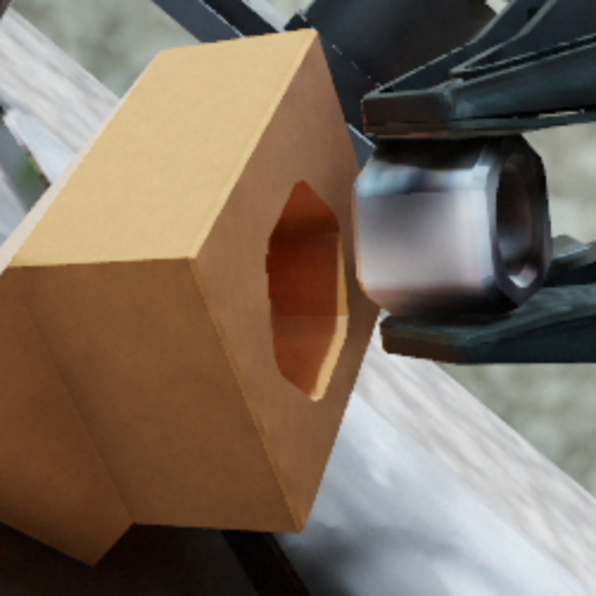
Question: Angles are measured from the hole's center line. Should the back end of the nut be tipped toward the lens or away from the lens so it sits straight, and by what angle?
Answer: Away from the lens, 7°
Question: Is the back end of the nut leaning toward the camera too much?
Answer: Yes
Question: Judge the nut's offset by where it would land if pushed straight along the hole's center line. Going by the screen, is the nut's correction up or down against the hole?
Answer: The correction is down on the screen.
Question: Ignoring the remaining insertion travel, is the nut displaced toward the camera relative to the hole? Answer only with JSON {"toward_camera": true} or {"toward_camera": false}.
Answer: {"toward_camera": false}
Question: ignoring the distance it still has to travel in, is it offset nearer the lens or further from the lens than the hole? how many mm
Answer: further from the lens, 8.0 mm
